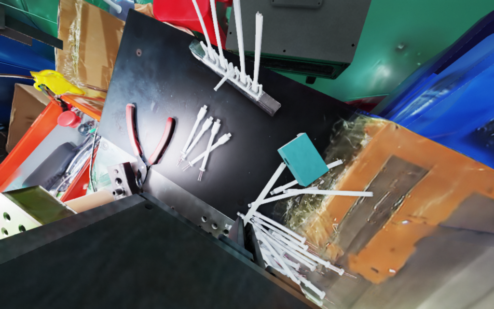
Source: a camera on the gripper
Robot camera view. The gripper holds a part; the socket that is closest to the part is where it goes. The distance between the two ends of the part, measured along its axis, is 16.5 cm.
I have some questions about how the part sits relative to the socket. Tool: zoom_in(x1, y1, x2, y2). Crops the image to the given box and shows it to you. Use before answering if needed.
zoom_in(230, 110, 330, 210)
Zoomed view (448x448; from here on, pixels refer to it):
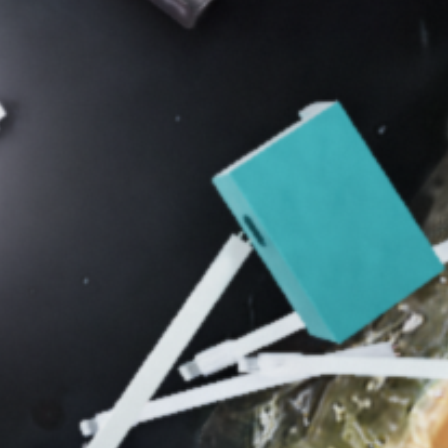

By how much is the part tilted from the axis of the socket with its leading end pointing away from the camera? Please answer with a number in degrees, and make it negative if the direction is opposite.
-7

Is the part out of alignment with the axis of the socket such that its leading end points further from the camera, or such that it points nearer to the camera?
Nearer

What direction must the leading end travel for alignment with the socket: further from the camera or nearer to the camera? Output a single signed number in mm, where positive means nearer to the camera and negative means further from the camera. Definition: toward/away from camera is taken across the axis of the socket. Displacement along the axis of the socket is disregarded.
-5

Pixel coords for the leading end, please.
(246, 235)

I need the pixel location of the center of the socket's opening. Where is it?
(254, 231)

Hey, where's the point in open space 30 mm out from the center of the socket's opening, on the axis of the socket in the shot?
(168, 288)

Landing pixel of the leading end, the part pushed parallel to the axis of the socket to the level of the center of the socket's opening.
(258, 227)

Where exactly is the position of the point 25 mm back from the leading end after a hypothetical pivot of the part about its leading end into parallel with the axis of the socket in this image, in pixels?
(173, 284)
